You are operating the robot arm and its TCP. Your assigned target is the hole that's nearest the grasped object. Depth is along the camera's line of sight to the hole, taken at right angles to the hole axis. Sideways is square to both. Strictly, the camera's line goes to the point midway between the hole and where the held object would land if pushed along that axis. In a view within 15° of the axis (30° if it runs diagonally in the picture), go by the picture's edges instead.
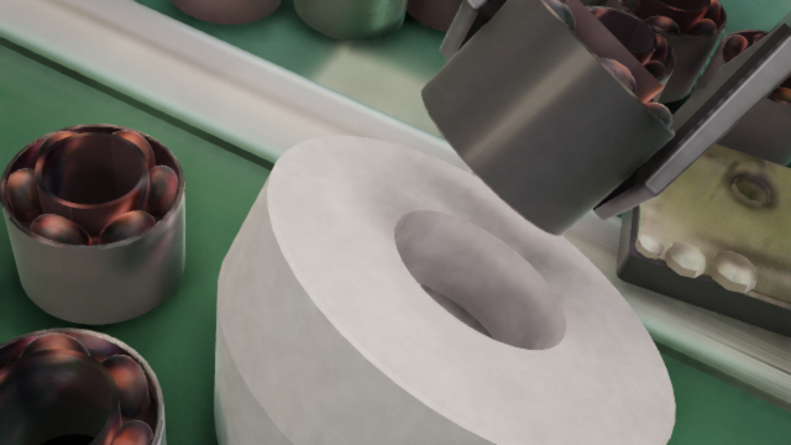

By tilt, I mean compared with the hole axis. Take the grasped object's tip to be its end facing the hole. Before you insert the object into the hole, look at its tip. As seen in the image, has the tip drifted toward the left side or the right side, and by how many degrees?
The left side, 11 degrees
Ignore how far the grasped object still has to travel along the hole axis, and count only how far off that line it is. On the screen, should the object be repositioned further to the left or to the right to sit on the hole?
It should be repositioned further to the right.
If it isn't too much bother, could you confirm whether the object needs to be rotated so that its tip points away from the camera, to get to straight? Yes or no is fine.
Yes
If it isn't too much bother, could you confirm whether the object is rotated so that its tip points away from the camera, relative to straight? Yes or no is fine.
No
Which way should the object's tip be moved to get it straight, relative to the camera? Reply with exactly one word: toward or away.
away
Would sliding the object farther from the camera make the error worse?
Yes
